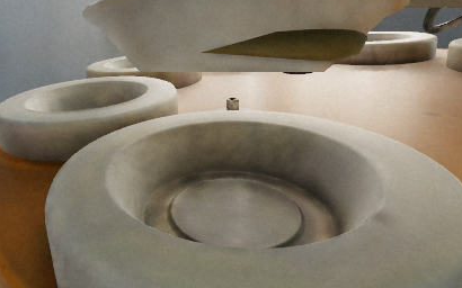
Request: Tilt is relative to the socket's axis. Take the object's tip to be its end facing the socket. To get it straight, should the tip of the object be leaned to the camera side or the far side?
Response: Lean it 11° to the far side.
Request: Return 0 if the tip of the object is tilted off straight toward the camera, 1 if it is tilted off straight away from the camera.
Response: 0
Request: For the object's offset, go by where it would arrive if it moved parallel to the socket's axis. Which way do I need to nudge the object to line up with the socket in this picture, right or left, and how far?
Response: Right, 0.6 mm
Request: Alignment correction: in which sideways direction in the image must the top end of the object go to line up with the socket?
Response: Left
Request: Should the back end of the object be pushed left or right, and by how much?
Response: Left, 3°
